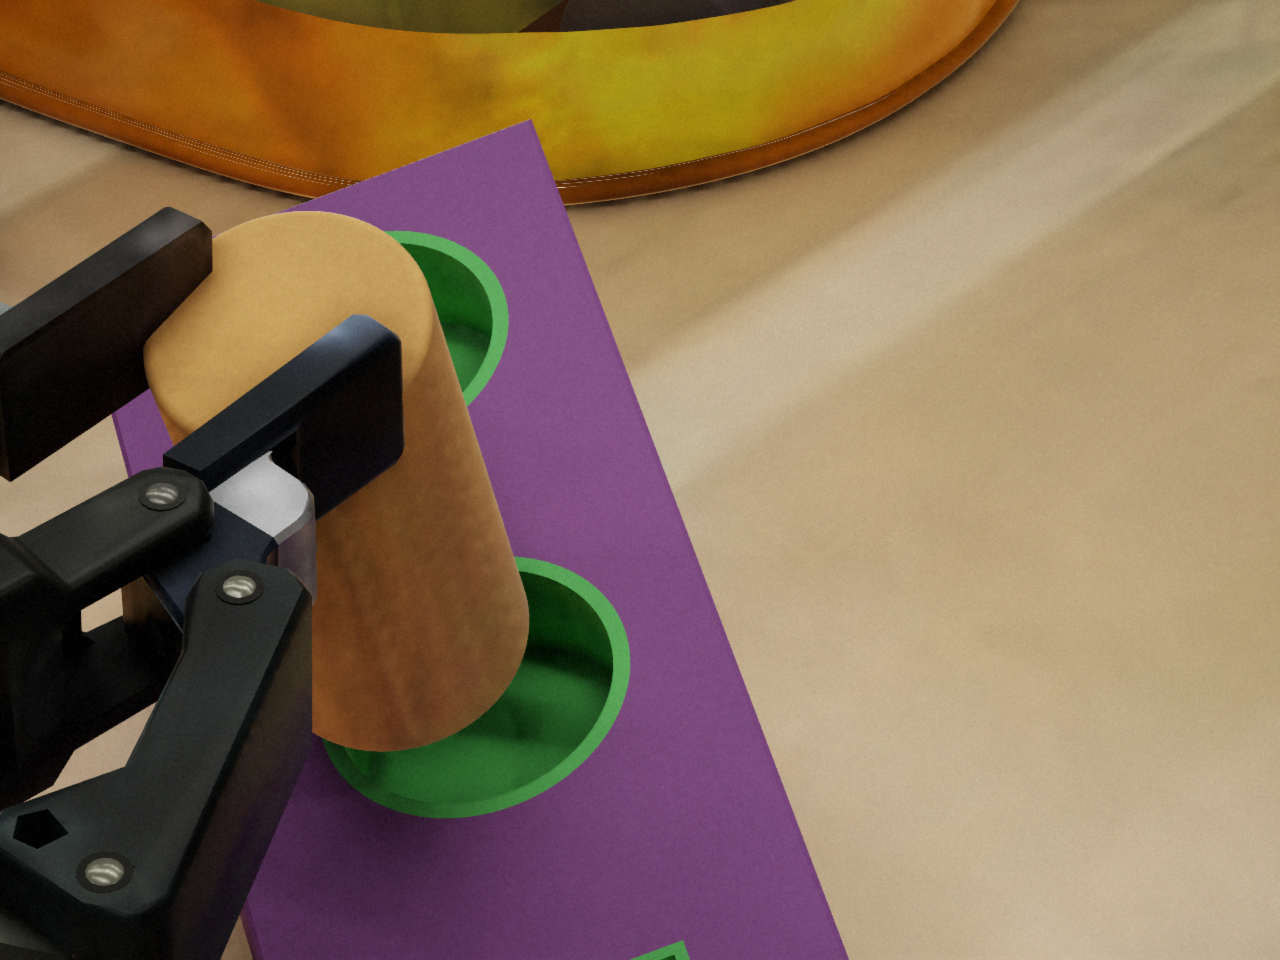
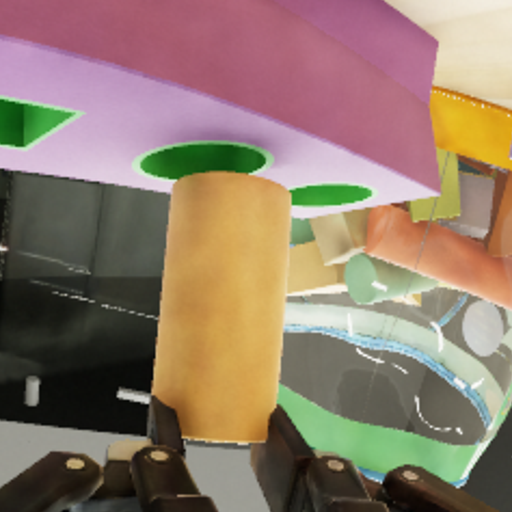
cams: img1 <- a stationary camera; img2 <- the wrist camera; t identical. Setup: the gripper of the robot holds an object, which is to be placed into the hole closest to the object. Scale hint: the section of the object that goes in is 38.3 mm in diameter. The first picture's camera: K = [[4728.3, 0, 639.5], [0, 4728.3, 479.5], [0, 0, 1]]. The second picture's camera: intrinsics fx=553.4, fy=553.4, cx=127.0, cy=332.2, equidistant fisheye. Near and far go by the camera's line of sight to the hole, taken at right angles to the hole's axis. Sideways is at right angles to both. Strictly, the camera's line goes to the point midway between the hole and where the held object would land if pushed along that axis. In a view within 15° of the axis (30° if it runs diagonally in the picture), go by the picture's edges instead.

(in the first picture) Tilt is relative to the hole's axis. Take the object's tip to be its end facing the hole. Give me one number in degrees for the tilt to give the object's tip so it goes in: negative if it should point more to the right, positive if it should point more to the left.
-2°
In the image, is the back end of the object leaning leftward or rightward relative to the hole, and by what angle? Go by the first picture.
Rightward, 2°
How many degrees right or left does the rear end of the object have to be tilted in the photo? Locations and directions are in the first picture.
2° left.
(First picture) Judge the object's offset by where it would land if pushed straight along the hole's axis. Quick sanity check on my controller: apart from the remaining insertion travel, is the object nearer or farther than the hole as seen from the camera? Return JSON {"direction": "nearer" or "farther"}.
{"direction": "farther"}
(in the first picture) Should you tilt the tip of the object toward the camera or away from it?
toward
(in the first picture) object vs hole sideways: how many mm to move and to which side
7.0 mm, right
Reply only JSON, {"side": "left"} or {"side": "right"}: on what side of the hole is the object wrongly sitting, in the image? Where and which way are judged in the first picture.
{"side": "left"}
